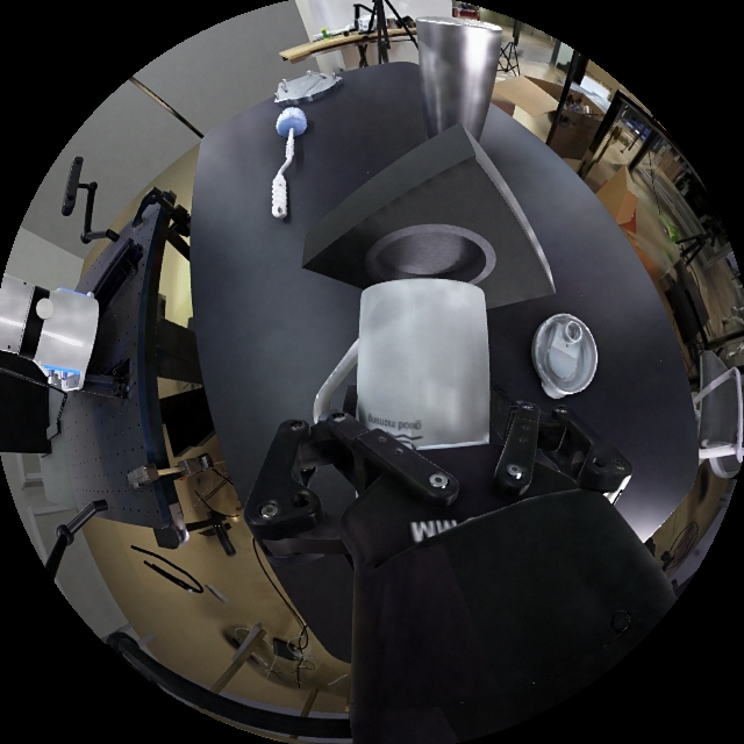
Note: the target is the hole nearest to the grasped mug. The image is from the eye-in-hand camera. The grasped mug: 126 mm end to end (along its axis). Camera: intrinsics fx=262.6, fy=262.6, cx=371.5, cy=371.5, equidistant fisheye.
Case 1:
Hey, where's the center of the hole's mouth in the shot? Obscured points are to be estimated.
(431, 266)

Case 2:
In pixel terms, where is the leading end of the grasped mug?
(423, 291)

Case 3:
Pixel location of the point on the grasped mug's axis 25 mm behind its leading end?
(424, 334)

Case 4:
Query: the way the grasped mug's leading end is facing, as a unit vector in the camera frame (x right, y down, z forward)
[-0.02, -0.99, -0.12]

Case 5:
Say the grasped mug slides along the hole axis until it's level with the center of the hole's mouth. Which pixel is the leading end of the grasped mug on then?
(420, 257)

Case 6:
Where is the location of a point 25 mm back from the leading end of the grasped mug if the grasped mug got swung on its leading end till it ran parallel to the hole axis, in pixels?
(425, 333)

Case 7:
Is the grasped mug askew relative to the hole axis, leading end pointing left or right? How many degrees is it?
Right, 2°

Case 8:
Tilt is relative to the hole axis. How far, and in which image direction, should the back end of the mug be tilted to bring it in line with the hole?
2° to the right

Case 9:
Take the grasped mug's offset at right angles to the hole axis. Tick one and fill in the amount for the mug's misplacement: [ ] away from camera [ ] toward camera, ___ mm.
Toward camera, 12.3 mm

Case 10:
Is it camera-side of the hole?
Yes.

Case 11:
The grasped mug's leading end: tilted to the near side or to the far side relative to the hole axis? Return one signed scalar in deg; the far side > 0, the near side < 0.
-14

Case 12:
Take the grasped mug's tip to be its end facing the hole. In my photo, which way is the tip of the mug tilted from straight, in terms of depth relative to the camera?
Toward the camera
